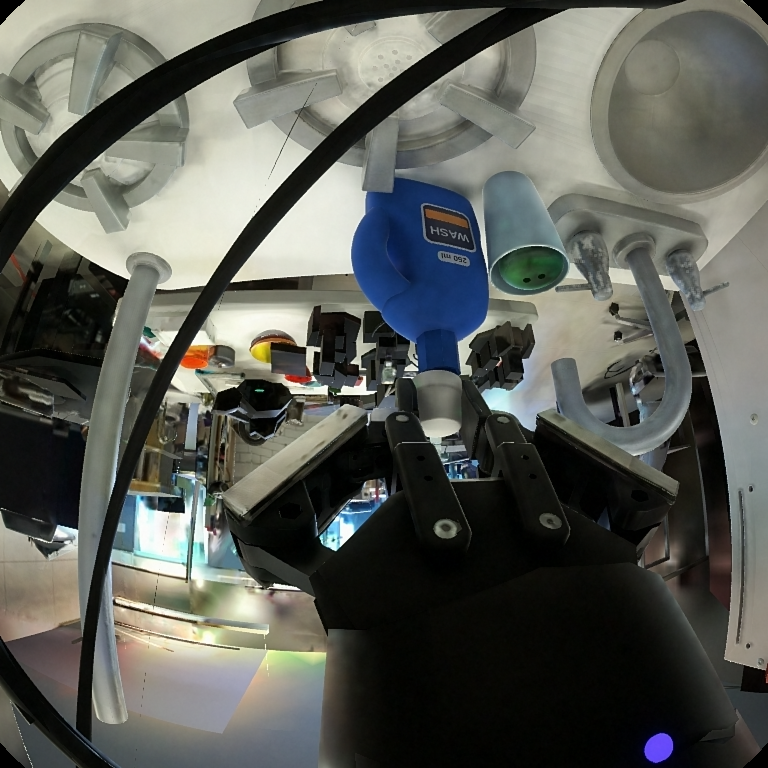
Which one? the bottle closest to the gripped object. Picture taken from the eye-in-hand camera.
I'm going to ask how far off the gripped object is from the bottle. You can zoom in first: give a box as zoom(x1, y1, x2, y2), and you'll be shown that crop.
zoom(390, 360, 490, 460)
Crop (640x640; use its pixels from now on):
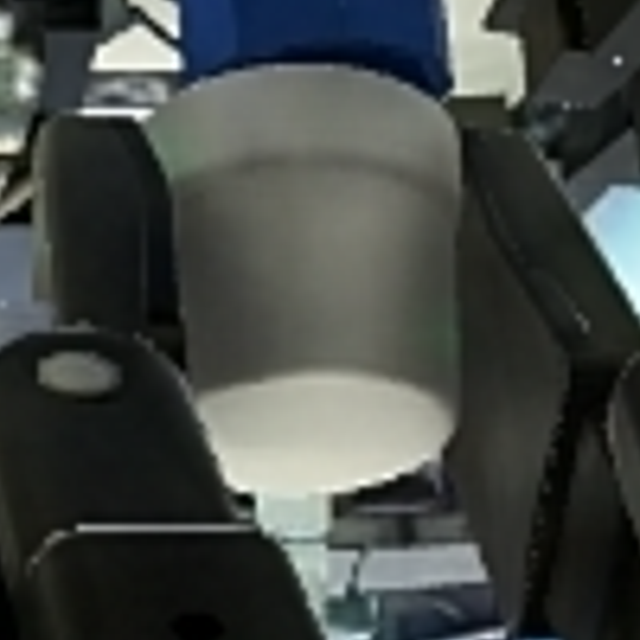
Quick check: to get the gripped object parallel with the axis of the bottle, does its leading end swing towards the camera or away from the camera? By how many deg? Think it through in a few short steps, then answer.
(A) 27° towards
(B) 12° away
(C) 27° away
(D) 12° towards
If it were straight, the gripped object would be seen about 70° from end-on
It's seen about 58° from end-on
Its tail end leans 70 - 58 = 12° towards the camera, so its leading end points away from the camera
Answer: D
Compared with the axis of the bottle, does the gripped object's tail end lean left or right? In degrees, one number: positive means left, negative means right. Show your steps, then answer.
Leading end at (290, 157)
20 mm back along its center line: (304, 399)
If it were straight, that would be at (308, 419)
The difference has a component of 2.0 px left
At about 14.09 px/mm, that's 2.0 / 14.09 = 0.1 mm
Its tail end leans asin(0.1 / 20) = 0° that way
Answer: 0
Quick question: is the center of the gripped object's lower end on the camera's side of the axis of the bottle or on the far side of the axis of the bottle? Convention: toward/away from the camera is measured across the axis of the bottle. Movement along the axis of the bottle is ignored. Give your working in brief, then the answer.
Leading end at (290, 157), bottle at (320, 91)
Gap along the axis ≈ 3.4 mm
Pushed straight on, it lands at (287, 113)
Its miss has a component of 19.9 px away from the camera
Scale that way ≈ 4.86 px/mm
Offset = 19.9 / 4.86 = 4.1 mm
Answer: far side
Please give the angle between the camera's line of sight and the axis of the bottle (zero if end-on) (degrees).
69°
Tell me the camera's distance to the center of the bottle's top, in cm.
17.0 cm
